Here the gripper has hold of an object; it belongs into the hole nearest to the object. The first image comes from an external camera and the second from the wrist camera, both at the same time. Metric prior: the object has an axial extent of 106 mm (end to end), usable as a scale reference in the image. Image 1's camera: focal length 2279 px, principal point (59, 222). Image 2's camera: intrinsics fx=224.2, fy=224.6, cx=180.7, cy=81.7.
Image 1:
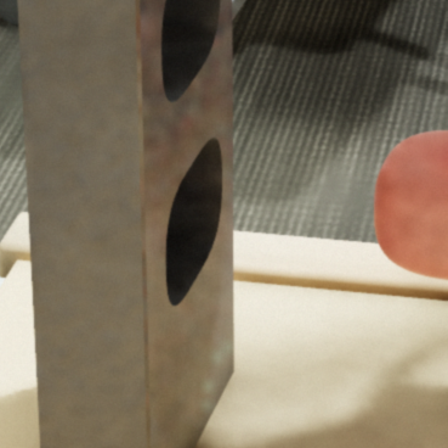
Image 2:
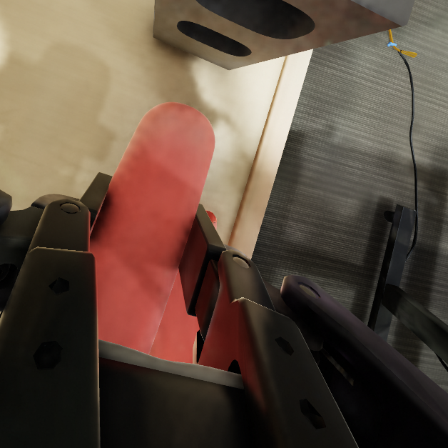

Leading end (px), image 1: (376, 195)
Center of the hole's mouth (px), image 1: (195, 220)
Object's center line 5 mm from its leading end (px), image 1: (403, 198)
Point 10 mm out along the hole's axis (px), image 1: (246, 226)
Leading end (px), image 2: (188, 105)
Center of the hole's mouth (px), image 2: (213, 40)
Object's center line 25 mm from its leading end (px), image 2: (167, 159)
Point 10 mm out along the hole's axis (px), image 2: (205, 58)
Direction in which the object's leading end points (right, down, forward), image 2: [0.37, -0.93, 0.09]
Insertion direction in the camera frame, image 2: [0.37, -0.92, 0.09]
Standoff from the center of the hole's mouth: 35.0 mm
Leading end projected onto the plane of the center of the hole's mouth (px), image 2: (216, 34)
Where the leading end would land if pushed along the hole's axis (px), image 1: (192, 174)

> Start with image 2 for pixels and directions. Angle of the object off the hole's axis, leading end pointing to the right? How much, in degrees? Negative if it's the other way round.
-0.5

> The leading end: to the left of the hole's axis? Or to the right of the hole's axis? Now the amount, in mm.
Right, 0.6 mm

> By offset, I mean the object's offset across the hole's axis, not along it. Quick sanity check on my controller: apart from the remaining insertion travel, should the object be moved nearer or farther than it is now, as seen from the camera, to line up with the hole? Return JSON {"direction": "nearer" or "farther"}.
{"direction": "farther"}

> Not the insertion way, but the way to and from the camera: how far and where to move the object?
10.3 mm farther from the camera

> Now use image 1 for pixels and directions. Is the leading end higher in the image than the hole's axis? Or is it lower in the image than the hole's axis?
Higher

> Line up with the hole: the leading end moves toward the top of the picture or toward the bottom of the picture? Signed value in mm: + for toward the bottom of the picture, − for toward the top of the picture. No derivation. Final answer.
8.5
